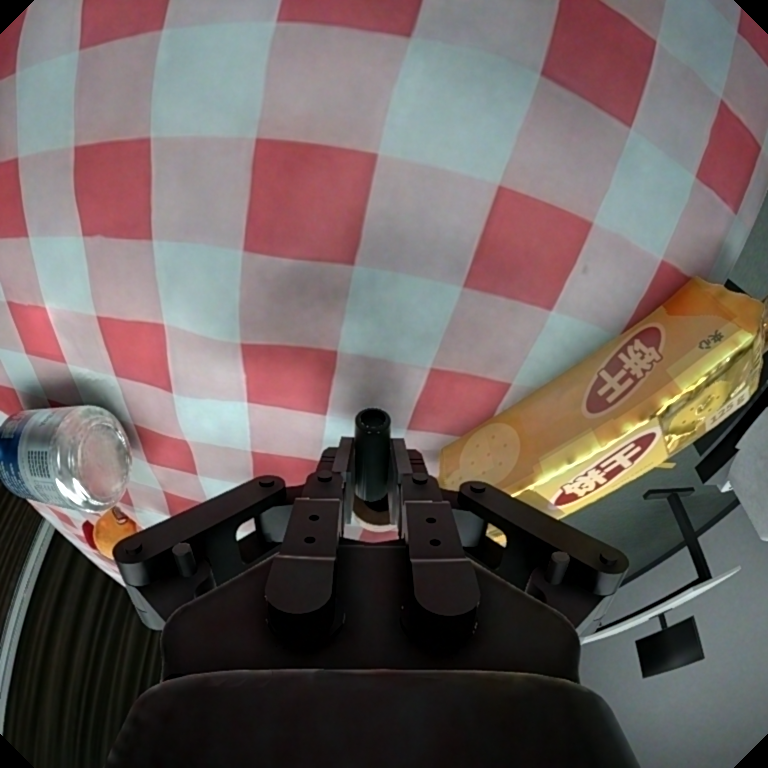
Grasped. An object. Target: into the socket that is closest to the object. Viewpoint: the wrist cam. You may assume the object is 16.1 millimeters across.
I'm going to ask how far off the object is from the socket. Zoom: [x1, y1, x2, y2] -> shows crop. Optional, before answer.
[280, 400, 430, 550]
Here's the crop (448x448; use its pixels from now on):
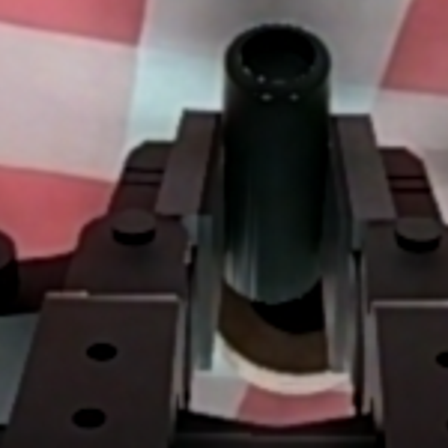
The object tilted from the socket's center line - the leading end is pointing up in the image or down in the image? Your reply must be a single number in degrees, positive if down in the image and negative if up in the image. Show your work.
Leading end at [272, 261]
30 mm back along its center line: [275, 129]
If it were straight, that would be at [274, 198]
The difference has a component of 73.8 px up in the image
At about 7.01 px/mm, that's 73.8 / 7.01 = 10.5 mm
Its back end leans asin(10.5 / 30) = 20° that way, so its leading end points down in the image
Answer: 20
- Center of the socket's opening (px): [299, 282]
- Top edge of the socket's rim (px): [299, 232]
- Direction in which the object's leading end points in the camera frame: [-0.04, 0.80, 0.60]
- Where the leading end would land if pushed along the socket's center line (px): [271, 285]
